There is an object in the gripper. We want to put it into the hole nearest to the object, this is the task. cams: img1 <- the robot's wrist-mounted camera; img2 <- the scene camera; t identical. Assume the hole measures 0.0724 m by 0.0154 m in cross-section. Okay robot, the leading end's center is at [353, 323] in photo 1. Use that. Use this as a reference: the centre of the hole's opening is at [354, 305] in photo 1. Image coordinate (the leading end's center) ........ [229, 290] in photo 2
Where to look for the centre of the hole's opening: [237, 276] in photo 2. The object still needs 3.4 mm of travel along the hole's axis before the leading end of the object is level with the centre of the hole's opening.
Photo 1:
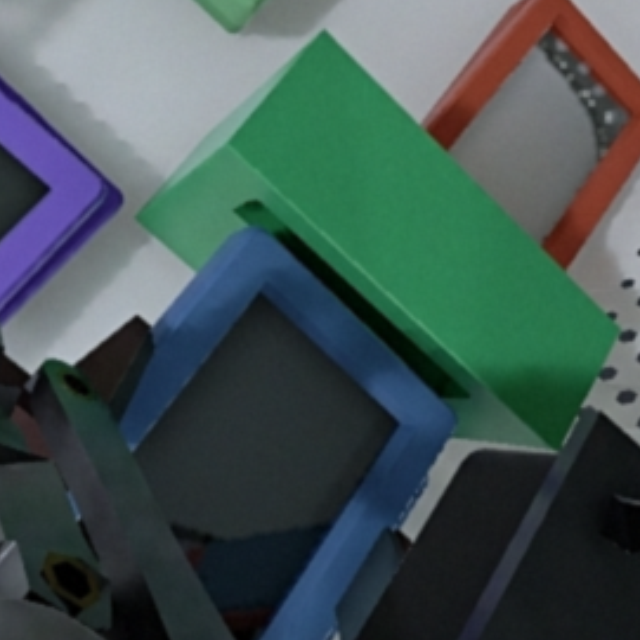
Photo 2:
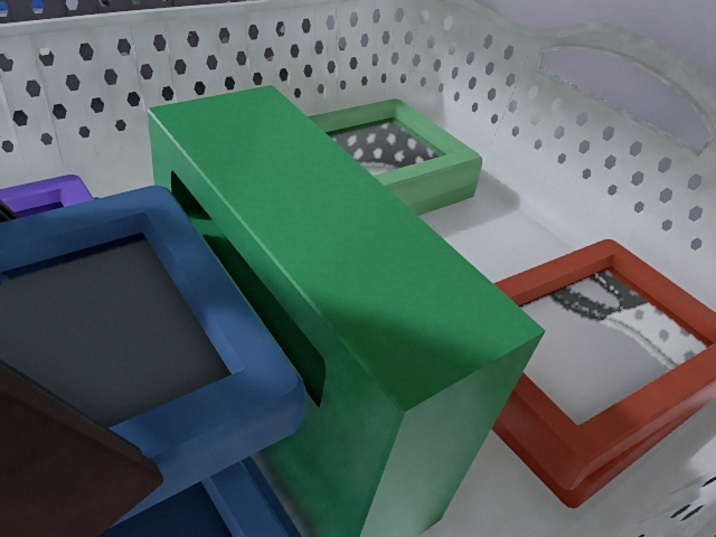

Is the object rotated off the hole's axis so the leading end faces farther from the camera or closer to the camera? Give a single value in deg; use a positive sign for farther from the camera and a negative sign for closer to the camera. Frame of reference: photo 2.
-1.2
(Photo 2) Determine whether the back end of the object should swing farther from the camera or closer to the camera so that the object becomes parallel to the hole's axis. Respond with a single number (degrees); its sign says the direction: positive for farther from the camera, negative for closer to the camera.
-1.2
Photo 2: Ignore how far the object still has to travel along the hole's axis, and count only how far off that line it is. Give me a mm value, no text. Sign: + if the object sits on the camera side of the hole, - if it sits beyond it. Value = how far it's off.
1.2
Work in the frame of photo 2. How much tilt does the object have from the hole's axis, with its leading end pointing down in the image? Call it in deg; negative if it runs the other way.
0.5
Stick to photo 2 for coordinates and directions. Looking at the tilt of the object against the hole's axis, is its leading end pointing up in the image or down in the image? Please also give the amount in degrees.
0.5° down
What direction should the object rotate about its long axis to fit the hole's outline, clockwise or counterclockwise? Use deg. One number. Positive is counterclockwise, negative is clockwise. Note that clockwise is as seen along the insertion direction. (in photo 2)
1.6
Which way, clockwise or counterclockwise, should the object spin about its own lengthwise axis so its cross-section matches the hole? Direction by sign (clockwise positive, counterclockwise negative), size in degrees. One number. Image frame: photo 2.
-1.6
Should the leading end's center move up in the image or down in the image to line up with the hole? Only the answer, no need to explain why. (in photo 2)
up
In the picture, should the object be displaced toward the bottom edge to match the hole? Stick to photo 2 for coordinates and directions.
No
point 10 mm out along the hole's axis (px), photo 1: [331, 338]
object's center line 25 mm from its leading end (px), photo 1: [292, 407]
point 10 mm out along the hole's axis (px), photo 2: [197, 290]
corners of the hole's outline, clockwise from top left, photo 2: [169, 166], [328, 364], [319, 408], [172, 213]
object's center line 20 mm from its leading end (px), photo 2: [143, 320]
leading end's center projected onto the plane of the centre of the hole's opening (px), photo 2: [242, 285]
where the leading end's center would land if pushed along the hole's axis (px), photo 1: [360, 312]
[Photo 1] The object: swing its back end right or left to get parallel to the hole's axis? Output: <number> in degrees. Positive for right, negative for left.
1.3
